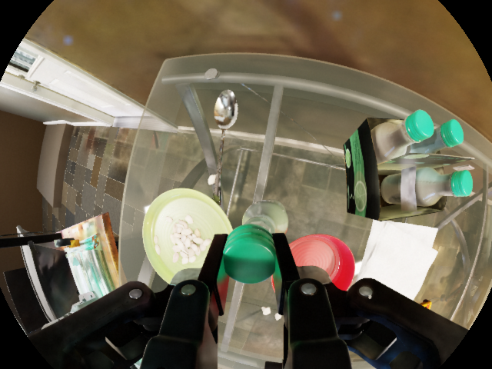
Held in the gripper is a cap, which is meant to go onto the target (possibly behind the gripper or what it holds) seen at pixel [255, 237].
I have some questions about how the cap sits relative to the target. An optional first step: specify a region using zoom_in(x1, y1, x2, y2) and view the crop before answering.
zoom_in(190, 210, 290, 310)
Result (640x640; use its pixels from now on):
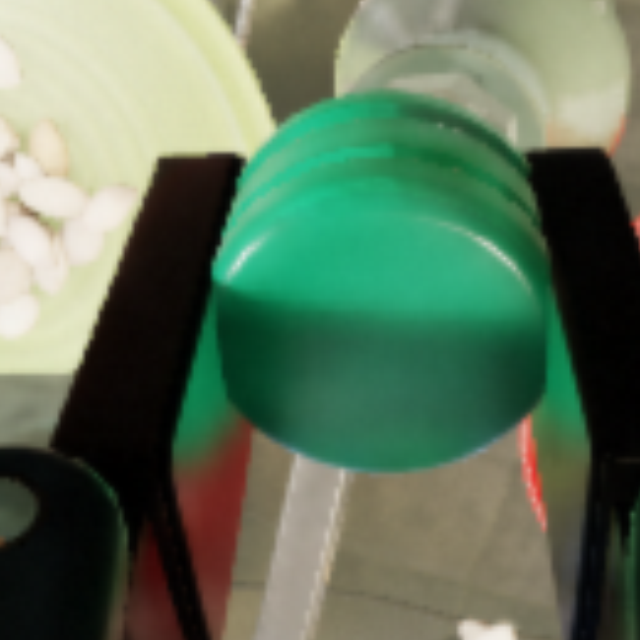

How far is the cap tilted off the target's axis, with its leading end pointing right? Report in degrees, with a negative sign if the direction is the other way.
-9

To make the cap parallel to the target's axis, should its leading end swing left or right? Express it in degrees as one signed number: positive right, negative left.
9

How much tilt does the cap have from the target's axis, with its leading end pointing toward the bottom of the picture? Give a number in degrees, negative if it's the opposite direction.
-14

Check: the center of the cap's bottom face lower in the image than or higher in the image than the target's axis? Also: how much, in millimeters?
3.1 mm higher

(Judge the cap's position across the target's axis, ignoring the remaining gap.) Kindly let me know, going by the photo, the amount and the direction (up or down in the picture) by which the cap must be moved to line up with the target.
Down, 3.1 mm
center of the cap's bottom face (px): (388, 231)
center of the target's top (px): (421, 177)
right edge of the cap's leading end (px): (547, 225)
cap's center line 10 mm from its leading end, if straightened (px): (363, 267)
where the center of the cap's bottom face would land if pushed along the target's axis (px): (441, 150)
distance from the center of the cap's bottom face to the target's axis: 3.8 mm
